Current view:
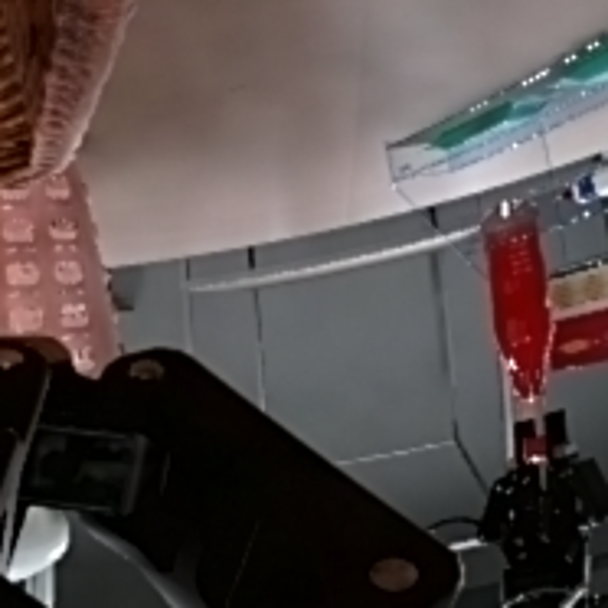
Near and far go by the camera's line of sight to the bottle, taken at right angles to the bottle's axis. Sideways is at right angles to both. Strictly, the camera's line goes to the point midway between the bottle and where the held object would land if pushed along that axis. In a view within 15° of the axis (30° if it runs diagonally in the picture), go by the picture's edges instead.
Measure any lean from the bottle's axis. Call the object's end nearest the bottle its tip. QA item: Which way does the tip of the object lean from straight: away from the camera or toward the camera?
The tip leans 15° away from the camera.
